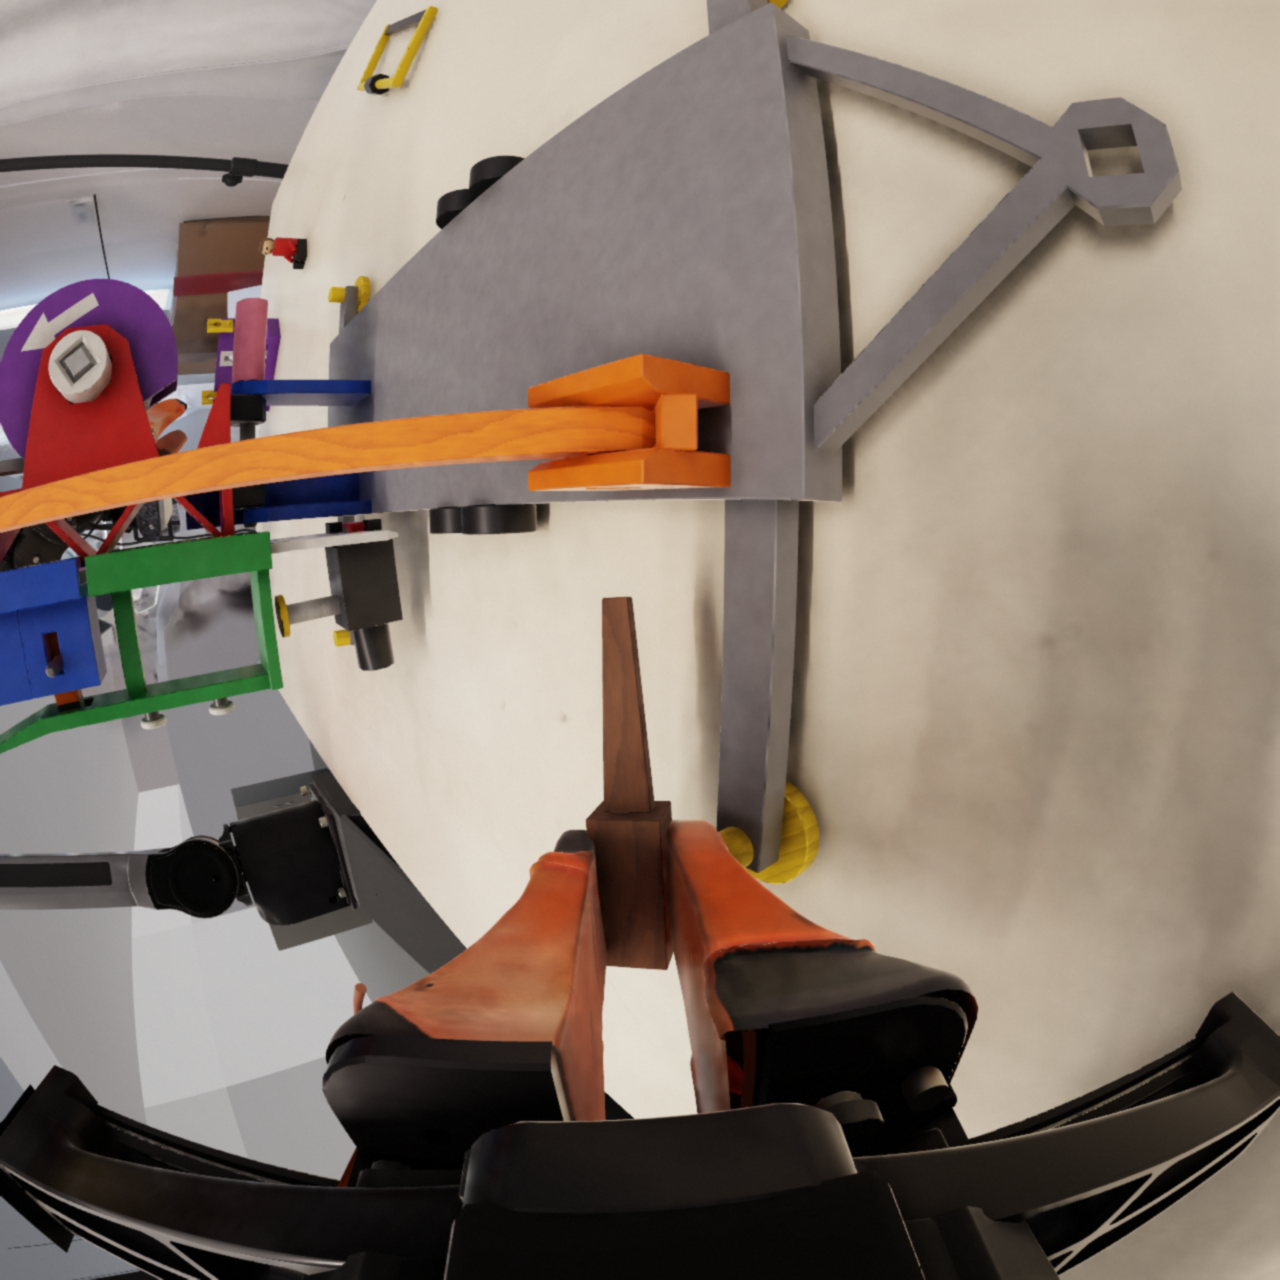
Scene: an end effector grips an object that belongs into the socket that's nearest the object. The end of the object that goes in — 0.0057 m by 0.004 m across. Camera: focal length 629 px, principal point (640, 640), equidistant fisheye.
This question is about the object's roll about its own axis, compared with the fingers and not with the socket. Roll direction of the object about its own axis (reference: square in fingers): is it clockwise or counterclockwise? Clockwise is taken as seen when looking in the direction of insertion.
counterclockwise
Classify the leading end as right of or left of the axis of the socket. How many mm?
0.2 mm right
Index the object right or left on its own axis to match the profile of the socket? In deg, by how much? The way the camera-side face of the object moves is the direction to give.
15° right
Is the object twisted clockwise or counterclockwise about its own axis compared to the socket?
counterclockwise
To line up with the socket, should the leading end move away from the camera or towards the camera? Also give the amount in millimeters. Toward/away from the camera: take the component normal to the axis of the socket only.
Can't tell exactly from this view: somewhere between 17.0 mm towards and 7.0 mm away. A closer look or another angle would help.
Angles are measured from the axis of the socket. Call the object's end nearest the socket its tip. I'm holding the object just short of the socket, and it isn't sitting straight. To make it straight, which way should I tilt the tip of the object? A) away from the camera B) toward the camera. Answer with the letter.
B
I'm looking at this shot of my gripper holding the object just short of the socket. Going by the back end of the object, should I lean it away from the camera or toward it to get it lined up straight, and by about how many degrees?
Away from the camera, 10°
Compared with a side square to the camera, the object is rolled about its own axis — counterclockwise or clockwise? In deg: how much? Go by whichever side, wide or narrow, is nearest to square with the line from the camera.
14° counterclockwise
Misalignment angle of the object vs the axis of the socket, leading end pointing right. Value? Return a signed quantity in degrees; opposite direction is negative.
-1
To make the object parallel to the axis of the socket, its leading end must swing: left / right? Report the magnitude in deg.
1° right
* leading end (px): (617, 597)
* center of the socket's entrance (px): (612, 487)
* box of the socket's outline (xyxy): [587, 486, 638, 488]
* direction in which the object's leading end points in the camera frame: [-0.05, -1.00, -0.04]
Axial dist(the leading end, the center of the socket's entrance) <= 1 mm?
no
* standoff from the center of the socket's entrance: 19.9 mm
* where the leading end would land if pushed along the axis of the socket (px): (613, 487)
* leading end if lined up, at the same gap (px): (616, 597)
